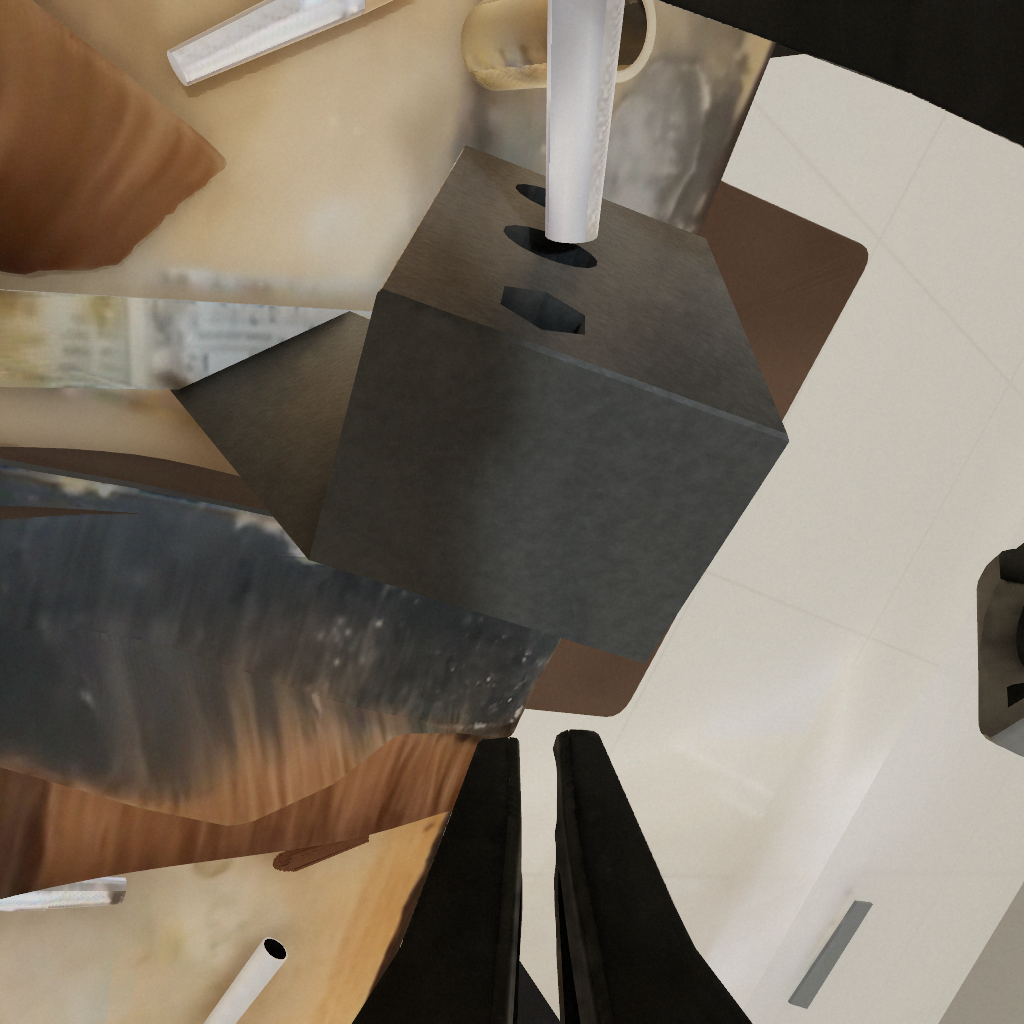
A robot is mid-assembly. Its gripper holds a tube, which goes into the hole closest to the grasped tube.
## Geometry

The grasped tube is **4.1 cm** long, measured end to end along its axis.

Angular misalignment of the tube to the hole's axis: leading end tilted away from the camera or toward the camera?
Away
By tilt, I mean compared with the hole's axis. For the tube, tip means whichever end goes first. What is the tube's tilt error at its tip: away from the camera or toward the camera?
The tip is off by 11° away from the camera.
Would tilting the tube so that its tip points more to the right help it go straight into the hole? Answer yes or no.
no
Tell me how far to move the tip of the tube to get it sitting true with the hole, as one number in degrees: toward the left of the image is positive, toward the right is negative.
17°
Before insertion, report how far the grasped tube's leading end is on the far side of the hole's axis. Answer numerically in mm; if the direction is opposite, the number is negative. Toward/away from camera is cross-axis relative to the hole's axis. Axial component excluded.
-1
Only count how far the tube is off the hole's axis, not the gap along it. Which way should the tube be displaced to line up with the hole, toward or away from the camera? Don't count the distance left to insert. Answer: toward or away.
away
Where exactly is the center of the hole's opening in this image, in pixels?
(551, 246)
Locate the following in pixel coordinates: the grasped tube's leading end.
(571, 236)
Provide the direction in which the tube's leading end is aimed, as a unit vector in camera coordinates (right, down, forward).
[-0.01, 0.71, 0.70]
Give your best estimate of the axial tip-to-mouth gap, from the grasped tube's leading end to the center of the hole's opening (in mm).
2 mm
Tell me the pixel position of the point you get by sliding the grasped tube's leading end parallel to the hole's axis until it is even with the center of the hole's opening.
(564, 254)
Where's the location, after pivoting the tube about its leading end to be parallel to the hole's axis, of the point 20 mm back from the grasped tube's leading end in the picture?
(639, 60)
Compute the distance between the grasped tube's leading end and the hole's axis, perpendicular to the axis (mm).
2 mm
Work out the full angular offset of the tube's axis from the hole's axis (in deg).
20°
